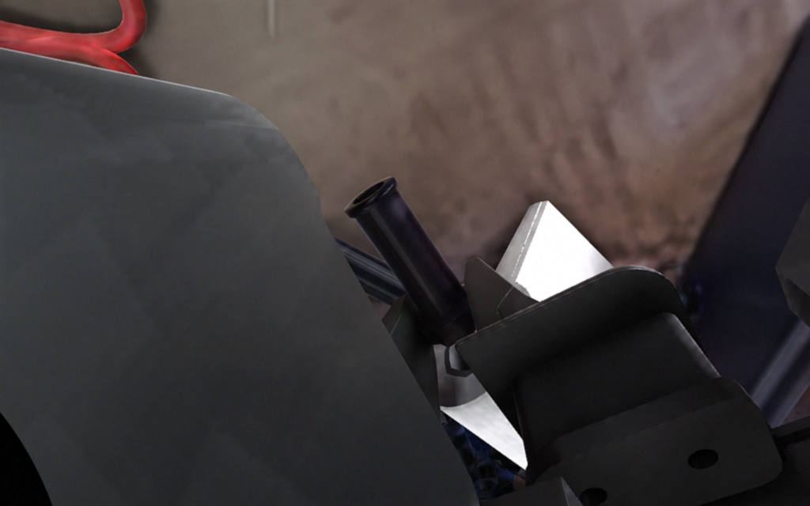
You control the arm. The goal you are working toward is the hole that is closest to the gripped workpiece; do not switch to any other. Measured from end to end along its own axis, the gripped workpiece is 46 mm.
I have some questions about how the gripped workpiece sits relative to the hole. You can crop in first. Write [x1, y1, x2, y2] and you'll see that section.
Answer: [270, 110, 570, 410]
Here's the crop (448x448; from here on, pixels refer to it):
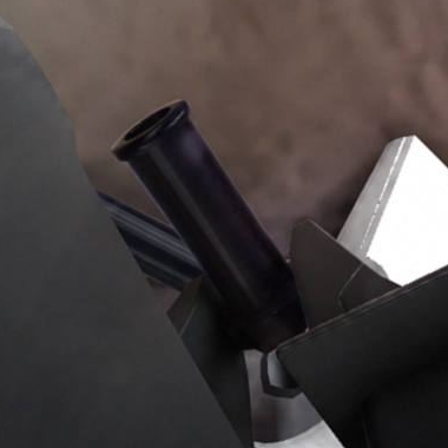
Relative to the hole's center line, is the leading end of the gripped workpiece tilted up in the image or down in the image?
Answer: down
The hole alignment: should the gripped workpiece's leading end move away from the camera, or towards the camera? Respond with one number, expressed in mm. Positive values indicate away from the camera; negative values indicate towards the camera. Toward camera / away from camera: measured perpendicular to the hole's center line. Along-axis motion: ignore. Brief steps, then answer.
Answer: Leading end at [283, 320], hole at [304, 343]
Gap along the axis ≈ 9.8 mm
Pushed straight in, it lands at [318, 348]
Its miss has a component of 13.6 px towards the camera
Scale that way ≈ 2.77 px/mm
Offset = 13.6 / 2.77 = 4.9 mm
Final answer: 4.9
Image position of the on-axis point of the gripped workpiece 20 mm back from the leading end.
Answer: [227, 240]
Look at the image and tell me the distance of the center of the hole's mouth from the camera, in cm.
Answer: 15.5 cm
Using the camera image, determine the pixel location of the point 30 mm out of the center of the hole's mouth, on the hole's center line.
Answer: [196, 256]
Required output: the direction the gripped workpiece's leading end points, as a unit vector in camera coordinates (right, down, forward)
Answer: [0.54, 0.78, 0.31]
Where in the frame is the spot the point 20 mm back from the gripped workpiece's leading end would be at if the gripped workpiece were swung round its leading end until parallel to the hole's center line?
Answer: [208, 259]
